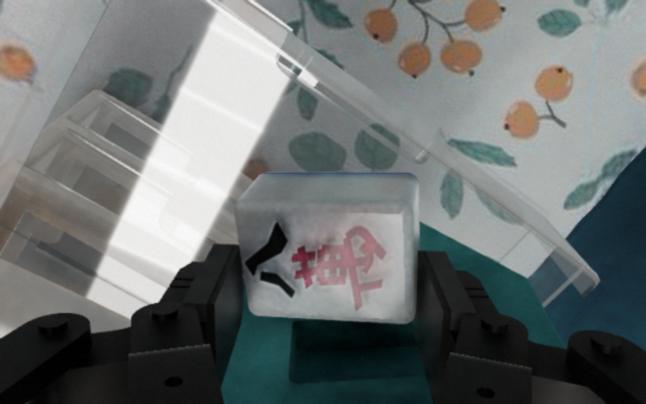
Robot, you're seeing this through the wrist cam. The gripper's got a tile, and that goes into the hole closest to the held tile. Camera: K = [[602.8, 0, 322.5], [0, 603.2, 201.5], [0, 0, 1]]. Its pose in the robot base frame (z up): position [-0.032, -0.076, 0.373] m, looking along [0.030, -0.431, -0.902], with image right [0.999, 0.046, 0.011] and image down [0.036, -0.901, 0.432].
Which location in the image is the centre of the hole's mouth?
x=378, y=344
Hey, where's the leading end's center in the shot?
x=336, y=300
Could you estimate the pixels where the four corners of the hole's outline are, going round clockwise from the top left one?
x=292, y=321, x=457, y=310, x=478, y=372, x=288, y=384
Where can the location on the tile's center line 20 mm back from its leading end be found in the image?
x=331, y=233
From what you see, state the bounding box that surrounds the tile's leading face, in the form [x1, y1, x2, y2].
[248, 276, 419, 328]
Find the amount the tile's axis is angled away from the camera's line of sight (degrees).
57.5
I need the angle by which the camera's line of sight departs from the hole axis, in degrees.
50.8
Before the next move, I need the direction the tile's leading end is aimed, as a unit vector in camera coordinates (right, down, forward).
[0.08, 0.92, 0.39]
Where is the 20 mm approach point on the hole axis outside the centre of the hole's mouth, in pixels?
x=375, y=283
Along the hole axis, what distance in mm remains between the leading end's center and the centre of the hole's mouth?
13.2 mm
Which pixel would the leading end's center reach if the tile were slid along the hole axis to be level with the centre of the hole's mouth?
x=339, y=339
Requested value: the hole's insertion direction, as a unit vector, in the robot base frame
[0.12, -0.99, 0.00]
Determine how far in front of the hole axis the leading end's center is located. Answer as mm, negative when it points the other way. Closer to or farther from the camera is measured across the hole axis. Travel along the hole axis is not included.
-3.3
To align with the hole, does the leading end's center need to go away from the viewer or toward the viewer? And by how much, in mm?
3.3 mm toward
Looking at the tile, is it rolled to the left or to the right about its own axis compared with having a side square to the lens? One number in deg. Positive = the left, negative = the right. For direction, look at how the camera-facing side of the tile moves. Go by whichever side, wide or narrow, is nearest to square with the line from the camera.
13.5
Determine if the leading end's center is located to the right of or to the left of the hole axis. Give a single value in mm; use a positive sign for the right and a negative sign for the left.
-10.5
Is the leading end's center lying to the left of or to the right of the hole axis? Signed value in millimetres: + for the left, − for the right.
10.5
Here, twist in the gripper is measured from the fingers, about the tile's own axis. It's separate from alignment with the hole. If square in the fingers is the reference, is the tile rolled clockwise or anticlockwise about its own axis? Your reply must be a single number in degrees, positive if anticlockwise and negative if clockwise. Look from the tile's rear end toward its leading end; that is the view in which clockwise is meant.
-11.1
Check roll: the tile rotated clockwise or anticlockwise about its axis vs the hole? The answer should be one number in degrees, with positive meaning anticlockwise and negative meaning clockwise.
-12.1
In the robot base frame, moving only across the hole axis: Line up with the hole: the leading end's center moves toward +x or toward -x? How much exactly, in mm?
10.4 mm +x
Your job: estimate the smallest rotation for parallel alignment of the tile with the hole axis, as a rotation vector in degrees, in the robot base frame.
[2, 0, 0]
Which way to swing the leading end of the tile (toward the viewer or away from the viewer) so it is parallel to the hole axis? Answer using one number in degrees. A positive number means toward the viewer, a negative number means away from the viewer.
-2.4
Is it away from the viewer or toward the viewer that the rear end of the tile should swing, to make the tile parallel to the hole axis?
toward
